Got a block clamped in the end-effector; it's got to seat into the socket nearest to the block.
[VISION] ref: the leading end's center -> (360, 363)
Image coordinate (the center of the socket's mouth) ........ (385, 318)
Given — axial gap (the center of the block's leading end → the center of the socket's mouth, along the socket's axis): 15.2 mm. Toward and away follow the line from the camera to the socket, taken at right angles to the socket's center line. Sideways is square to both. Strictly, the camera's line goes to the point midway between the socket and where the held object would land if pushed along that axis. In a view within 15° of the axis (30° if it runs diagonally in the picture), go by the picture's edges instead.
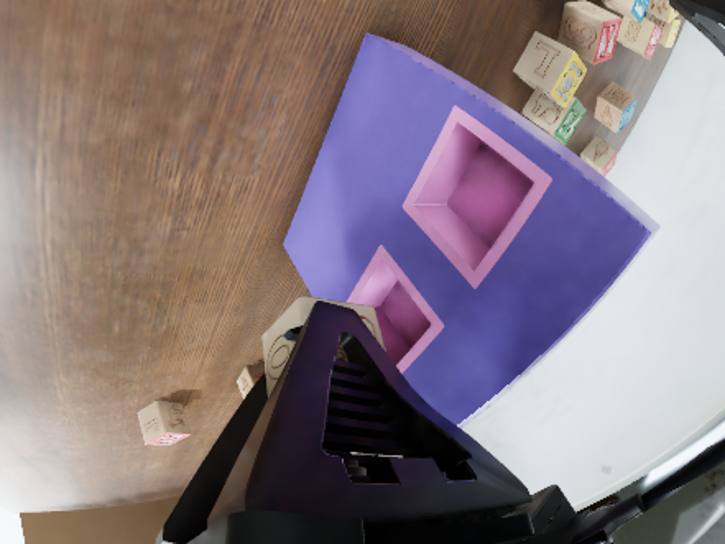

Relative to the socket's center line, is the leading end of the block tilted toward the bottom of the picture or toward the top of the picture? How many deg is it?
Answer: down, 16°
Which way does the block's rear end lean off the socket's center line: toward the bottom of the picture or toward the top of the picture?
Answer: up
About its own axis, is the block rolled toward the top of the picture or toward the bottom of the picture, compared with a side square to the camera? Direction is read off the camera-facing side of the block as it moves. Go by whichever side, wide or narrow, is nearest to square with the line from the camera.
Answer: up
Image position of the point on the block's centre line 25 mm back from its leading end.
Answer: (296, 359)
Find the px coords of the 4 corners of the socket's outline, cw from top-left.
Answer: (381, 258), (431, 324), (387, 374), (348, 312)
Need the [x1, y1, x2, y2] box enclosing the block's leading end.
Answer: [330, 305, 398, 415]
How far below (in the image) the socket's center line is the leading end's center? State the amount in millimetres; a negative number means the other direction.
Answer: 13.2
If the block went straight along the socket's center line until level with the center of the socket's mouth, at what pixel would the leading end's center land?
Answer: (392, 352)
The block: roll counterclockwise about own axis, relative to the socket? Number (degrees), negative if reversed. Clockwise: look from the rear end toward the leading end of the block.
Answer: -9
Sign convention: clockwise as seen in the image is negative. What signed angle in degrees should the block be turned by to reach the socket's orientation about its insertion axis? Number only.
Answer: 9
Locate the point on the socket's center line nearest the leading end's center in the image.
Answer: (353, 326)
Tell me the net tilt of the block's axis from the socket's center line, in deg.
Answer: 16°
